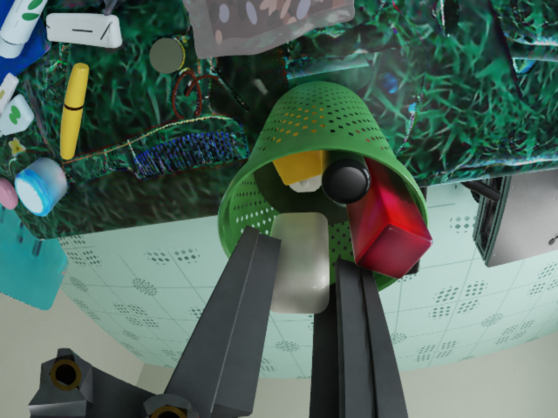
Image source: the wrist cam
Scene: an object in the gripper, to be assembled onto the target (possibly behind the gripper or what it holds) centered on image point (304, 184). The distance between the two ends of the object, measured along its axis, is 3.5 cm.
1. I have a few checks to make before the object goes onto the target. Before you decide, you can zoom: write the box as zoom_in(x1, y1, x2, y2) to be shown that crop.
zoom_in(210, 120, 420, 330)
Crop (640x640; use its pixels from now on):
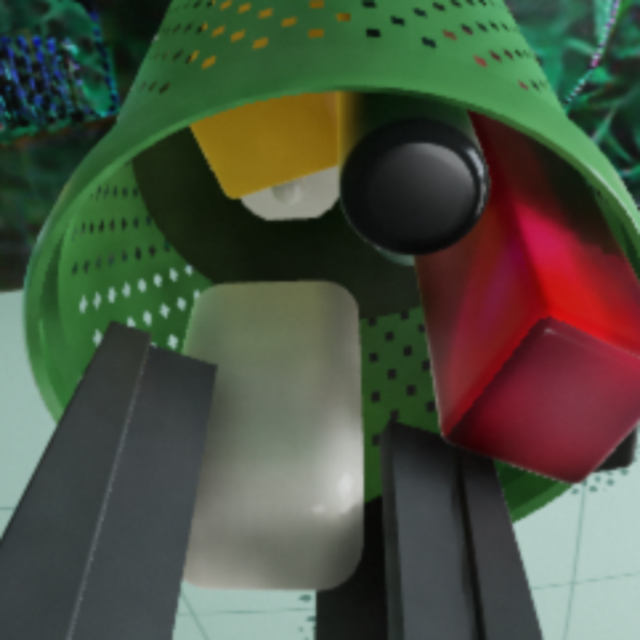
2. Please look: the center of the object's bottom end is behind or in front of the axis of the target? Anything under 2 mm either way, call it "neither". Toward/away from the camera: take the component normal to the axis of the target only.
In front
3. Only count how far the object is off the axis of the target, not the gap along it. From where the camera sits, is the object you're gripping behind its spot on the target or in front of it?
In front
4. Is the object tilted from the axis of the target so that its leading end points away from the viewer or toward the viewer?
Away
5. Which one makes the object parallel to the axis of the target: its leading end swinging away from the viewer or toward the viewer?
Toward
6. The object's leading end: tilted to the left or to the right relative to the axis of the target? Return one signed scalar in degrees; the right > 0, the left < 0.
0.0
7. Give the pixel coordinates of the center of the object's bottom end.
x=277, y=344
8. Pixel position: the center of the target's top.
x=286, y=195
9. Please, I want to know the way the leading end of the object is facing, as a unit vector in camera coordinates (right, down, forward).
[0.11, -0.55, 0.83]
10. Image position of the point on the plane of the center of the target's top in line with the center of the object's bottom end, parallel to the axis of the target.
x=290, y=158
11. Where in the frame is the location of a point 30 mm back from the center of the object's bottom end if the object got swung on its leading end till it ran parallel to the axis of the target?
x=261, y=531
